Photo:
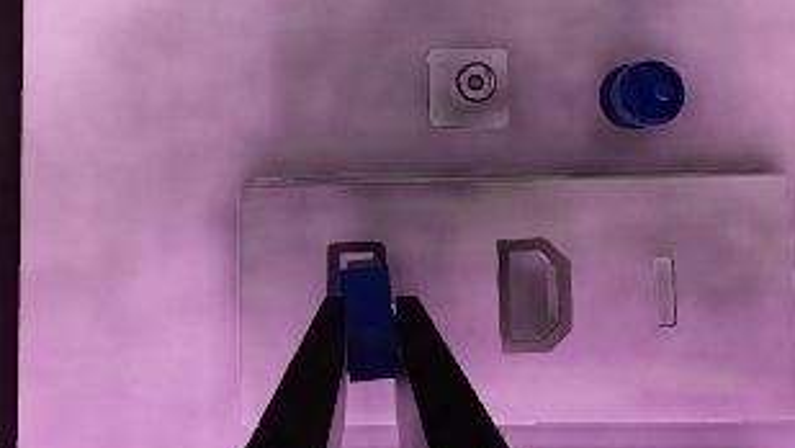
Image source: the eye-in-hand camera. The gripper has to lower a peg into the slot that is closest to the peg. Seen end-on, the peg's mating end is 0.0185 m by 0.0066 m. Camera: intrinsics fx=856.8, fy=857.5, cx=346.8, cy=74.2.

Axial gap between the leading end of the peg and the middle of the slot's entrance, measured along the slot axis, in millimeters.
Hard to tell from nearly end-on: probably 0 to 14 mm. A look from the side would settle it.

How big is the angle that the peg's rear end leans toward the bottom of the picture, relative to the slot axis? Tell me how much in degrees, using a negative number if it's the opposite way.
9

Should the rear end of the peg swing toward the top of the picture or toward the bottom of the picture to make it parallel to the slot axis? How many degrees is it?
Up, 9 deg

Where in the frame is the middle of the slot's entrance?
x=357, y=300

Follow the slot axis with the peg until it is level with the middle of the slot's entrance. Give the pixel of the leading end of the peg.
x=367, y=298

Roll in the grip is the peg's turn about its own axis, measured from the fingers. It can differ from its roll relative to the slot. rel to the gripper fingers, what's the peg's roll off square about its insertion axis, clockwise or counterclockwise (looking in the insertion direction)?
counterclockwise

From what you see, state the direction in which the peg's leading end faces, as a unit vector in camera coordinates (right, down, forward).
[-0.01, -0.08, 1.00]

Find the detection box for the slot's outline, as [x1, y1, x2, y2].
[338, 252, 376, 347]

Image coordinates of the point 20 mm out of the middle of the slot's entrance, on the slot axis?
x=356, y=318

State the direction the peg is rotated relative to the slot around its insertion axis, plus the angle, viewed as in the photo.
counterclockwise, 6°

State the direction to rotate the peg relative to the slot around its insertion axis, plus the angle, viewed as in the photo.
clockwise, 6°
